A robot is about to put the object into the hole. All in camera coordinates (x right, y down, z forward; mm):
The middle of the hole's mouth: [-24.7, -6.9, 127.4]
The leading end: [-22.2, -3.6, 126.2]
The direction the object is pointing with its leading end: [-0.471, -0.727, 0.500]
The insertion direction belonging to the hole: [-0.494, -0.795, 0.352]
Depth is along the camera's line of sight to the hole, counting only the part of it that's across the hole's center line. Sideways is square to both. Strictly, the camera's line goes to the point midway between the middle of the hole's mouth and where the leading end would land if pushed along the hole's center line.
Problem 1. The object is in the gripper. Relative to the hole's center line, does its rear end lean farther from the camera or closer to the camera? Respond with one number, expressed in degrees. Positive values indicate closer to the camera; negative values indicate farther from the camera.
9
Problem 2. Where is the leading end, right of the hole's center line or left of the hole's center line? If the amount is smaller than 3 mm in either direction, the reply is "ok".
ok
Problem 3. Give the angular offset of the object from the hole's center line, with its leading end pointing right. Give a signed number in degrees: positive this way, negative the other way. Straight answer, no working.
0
